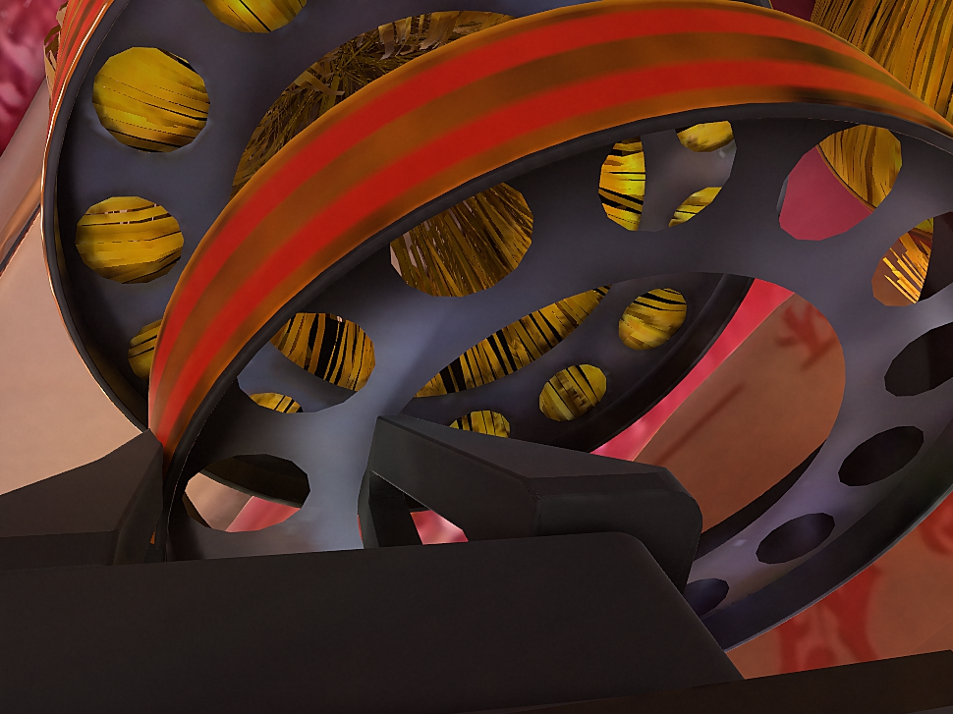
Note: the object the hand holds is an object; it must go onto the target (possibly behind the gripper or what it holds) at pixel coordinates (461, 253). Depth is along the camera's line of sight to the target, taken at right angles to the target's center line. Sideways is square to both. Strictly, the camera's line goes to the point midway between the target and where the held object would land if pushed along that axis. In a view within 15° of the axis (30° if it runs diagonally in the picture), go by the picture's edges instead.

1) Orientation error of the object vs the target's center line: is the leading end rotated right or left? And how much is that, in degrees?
right, 5°
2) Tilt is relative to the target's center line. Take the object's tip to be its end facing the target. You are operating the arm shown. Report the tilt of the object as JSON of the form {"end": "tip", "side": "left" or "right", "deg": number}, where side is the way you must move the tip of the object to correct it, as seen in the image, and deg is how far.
{"end": "tip", "side": "left", "deg": 5}
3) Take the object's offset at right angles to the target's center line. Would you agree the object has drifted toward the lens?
No
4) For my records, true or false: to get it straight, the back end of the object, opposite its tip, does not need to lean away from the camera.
True
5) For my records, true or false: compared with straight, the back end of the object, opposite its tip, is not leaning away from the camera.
False
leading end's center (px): (572, 391)
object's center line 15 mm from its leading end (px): (597, 445)
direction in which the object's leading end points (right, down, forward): [-0.27, -0.70, 0.67]
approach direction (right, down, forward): [-0.32, -0.61, 0.72]
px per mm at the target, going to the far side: 3.7
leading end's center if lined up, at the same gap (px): (509, 340)
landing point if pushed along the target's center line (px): (520, 304)
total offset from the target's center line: 22.1 mm
